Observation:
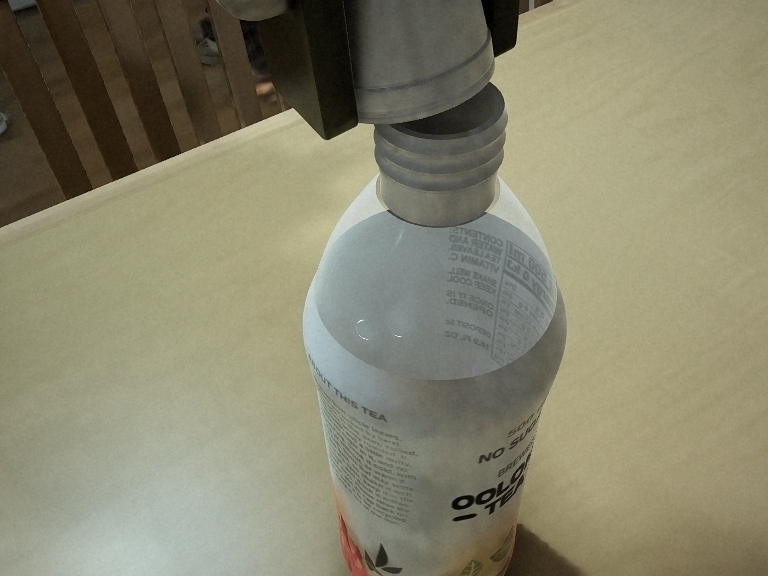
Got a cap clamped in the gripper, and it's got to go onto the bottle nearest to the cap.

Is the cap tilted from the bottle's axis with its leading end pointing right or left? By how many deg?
right, 12°
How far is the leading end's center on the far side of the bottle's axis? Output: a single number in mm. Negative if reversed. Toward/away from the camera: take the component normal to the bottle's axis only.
1
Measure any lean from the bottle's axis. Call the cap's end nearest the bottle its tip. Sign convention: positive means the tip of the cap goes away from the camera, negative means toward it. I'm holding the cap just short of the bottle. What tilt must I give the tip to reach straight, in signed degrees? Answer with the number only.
6
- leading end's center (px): (410,81)
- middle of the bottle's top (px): (440,102)
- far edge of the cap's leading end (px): (413,47)
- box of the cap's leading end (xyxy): [329, 44, 495, 125]
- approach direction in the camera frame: [0.03, 0.68, 0.73]
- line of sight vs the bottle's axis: 58°
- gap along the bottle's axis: 4 mm
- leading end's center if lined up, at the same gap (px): (440,85)
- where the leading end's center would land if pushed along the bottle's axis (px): (410,98)
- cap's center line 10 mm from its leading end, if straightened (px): (410,33)
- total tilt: 13°
